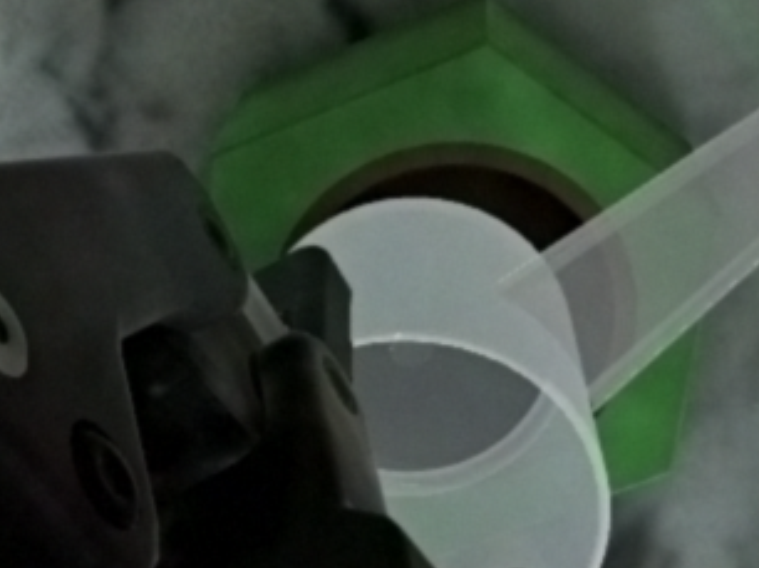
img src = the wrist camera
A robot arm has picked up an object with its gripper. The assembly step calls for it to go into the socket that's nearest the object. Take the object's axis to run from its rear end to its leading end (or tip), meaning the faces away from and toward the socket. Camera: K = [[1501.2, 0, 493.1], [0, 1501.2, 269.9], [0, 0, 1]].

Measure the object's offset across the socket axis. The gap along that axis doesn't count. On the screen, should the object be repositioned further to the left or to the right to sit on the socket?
It should be repositioned further to the right.

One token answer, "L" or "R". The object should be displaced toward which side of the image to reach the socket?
R

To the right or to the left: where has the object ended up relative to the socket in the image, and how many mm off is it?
To the left, 5.4 mm

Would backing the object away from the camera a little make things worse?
Yes
